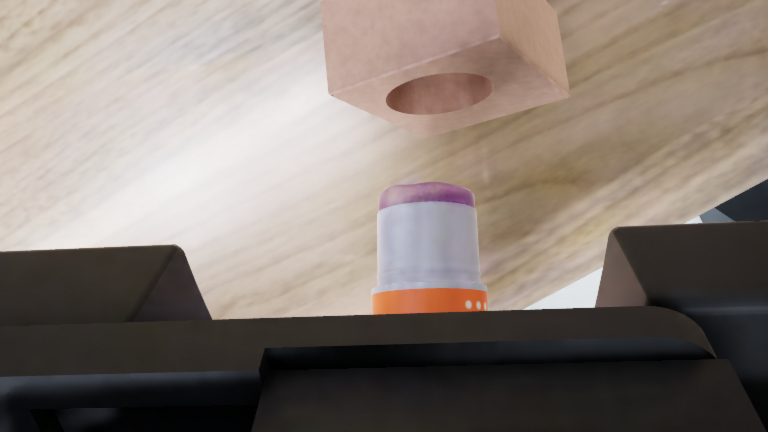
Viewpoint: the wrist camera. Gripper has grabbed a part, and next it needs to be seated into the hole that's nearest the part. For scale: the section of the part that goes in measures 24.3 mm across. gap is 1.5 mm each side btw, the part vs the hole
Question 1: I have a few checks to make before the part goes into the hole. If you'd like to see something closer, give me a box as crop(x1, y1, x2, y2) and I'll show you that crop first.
crop(250, 20, 610, 380)
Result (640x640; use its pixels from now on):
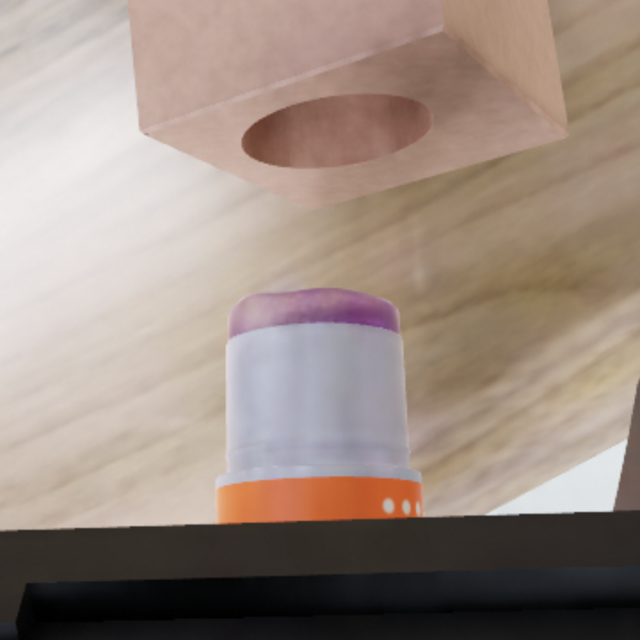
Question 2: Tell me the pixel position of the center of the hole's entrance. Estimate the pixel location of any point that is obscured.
(336, 133)
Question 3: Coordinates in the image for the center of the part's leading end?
(311, 303)
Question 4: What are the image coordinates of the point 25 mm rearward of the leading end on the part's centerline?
(317, 484)
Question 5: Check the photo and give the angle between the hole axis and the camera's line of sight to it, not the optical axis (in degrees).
69 degrees
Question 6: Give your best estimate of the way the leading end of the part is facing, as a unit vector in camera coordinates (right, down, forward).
[-0.02, -0.98, 0.22]
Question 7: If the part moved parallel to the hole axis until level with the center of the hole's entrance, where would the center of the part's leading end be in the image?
(292, 137)
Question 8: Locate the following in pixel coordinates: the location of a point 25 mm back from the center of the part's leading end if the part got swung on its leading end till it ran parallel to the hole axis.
(332, 483)
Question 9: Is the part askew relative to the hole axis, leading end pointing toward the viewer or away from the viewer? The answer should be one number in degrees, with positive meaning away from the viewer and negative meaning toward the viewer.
1
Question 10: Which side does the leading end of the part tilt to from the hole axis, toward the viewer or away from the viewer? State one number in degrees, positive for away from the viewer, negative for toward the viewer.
1
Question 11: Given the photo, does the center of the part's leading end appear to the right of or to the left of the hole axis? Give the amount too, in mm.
left, 6.3 mm
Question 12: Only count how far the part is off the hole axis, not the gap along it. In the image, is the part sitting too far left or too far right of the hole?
Left
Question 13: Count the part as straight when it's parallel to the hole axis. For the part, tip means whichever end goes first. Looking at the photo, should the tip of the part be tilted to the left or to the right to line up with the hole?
To the left.
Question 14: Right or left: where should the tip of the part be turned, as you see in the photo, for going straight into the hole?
left
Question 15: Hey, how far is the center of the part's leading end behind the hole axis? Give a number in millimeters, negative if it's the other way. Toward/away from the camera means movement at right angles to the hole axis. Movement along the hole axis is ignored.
-0.8
